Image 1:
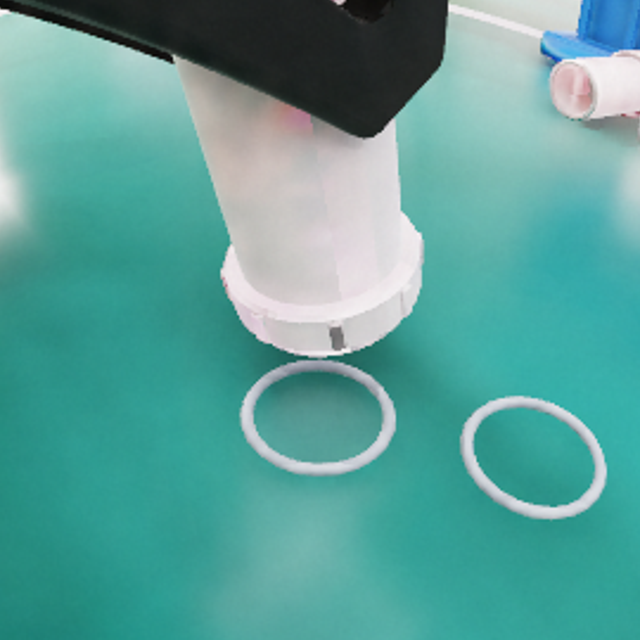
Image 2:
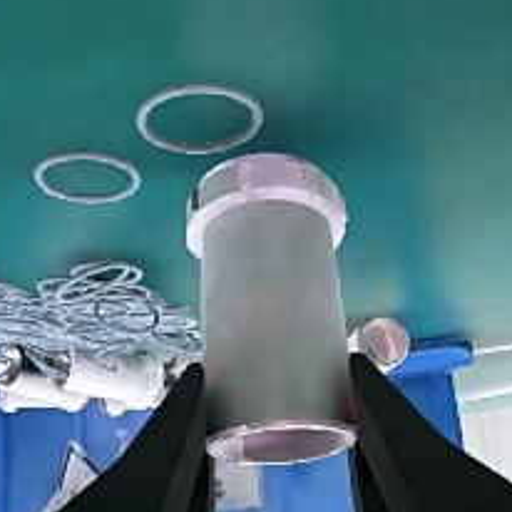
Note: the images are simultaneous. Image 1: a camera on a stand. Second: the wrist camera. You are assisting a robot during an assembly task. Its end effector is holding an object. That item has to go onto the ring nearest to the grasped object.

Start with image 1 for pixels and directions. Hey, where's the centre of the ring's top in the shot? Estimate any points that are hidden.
(318, 410)
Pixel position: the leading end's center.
(328, 295)
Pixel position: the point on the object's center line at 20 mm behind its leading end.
(310, 196)
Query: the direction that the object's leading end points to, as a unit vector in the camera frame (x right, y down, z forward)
[0.15, 0.51, 0.85]
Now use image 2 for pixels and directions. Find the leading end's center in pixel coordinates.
(262, 194)
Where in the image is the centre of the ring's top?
(199, 124)
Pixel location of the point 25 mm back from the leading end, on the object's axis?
(271, 307)
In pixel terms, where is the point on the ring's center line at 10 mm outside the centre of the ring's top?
(201, 171)
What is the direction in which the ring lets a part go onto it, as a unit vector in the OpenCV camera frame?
[-0.06, -0.87, 0.49]
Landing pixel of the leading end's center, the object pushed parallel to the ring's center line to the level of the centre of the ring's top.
(259, 147)
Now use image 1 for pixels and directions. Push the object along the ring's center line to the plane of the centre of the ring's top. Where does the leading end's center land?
(326, 344)
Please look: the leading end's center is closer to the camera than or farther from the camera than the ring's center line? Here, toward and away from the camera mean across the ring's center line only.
Farther
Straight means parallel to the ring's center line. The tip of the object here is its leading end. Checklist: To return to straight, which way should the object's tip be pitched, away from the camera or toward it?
The tip should be pitched 9° toward the camera.
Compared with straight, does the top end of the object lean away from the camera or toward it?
toward
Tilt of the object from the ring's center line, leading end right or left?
Right
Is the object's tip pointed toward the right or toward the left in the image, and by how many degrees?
Toward the right, 9°
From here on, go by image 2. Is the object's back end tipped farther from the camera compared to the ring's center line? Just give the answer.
No
